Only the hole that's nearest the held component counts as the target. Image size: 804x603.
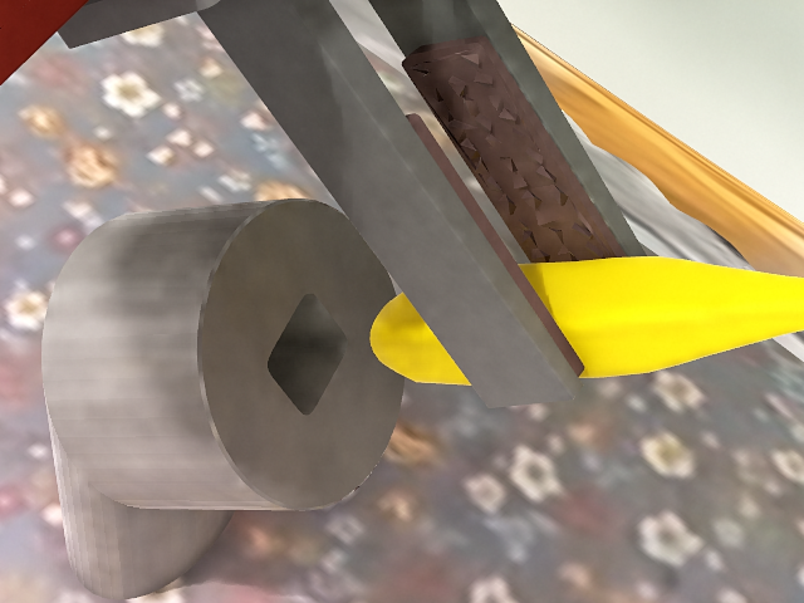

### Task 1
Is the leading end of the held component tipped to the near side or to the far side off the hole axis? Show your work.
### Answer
If it were straight, the held component would be seen about 50° from end-on
It's seen about 45° from end-on
Its back end leans 50 - 45 = 5° to the near side, so its leading end points to the far side
=> Far side
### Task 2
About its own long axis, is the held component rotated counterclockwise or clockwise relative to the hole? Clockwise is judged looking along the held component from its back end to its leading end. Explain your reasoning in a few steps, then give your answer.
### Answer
Across its leading end, its midline runs from (379, 309) to (409, 353)
Matched to the hole, that would run from (377, 312) to (410, 351)
So it's rolled about 6° clockwise
=> Clockwise
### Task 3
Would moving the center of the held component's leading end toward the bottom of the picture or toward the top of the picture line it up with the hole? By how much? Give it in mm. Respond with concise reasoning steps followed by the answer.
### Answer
Leading end at (394, 331), hole at (308, 353)
Gap along the axis ≈ 24.6 mm
Pushed straight in, it lands at (292, 336)
Its miss has a component of 18.1 px toward the top of the picture
Scale that way ≈ 5.35 px/mm
Offset = 18.1 / 5.35 = 3.4 mm
=> 3.4 mm down
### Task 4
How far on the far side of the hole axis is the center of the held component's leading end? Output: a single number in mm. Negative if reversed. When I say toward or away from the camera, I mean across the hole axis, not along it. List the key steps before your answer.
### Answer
Leading end at (394, 331), hole at (308, 353)
Gap along the axis ≈ 24.6 mm
Pushed straight in, it lands at (292, 336)
Its miss has a component of 14.6 px to the near side
Scale that way ≈ 3.56 px/mm
Offset = 14.6 / 3.56 = 4.1 mm
=> -4.1
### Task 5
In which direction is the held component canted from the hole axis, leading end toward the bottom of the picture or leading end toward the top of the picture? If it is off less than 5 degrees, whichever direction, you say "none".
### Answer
none
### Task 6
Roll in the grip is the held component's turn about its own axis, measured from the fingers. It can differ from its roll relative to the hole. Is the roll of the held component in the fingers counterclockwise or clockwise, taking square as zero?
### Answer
Counterclockwise
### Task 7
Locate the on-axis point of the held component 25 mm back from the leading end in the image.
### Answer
(495, 325)
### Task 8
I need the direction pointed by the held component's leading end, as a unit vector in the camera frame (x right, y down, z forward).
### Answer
[-0.71, 0.05, 0.71]
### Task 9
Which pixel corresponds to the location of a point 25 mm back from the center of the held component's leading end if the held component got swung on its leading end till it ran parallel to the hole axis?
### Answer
(504, 326)
